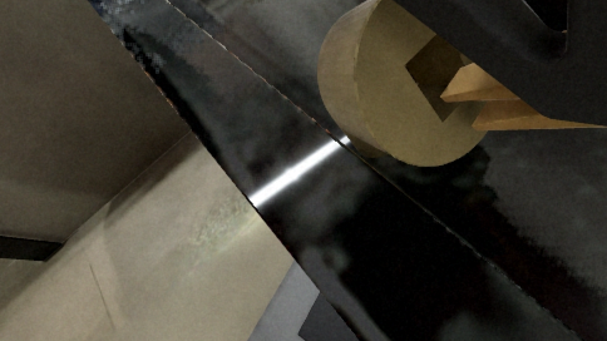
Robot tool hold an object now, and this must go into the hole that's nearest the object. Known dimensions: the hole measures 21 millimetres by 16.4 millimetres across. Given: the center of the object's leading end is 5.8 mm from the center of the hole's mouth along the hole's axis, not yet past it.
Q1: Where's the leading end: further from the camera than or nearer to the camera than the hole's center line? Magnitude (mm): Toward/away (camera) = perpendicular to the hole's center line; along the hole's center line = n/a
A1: 5 mm further
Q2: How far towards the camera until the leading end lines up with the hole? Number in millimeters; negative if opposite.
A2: 5
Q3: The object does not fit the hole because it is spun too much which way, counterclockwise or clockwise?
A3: counterclockwise
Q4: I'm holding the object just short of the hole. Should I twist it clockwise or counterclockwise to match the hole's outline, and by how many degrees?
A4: Clockwise, 8 degrees.
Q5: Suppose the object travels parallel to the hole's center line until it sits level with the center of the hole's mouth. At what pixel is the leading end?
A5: (455, 98)
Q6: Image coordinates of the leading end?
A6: (468, 99)
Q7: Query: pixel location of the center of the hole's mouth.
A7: (443, 76)
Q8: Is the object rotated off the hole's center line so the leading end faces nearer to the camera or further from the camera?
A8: Further
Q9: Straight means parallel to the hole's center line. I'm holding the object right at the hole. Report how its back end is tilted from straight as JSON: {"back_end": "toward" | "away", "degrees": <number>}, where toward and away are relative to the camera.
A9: {"back_end": "toward", "degrees": 9}
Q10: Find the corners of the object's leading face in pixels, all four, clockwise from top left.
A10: (460, 67), (495, 102), (476, 130), (439, 96)
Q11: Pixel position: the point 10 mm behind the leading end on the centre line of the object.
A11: (492, 95)
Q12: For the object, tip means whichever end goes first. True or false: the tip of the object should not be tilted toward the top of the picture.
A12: False
